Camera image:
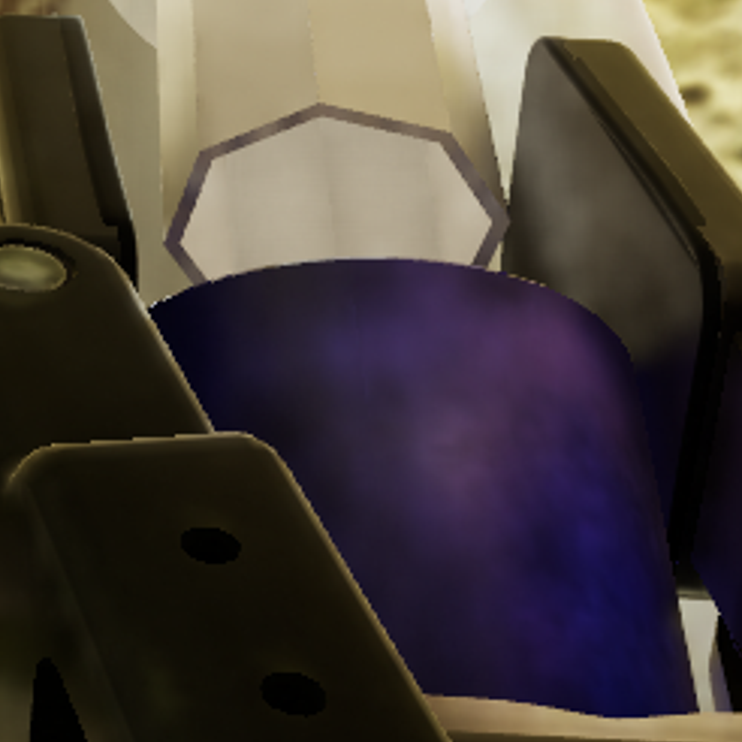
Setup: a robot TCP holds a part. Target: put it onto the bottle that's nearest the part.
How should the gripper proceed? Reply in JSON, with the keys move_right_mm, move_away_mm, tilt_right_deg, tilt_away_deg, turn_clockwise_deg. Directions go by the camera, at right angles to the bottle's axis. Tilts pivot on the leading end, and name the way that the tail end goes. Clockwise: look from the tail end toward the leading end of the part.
{"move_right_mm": 0.2, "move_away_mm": -0.4, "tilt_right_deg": 0, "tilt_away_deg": -15, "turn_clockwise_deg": 0}
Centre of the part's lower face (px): (349, 393)
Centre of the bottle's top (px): (333, 233)
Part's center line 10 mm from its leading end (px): (366, 541)
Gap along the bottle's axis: 14.4 mm
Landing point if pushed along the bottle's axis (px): (331, 237)
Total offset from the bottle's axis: 0.4 mm
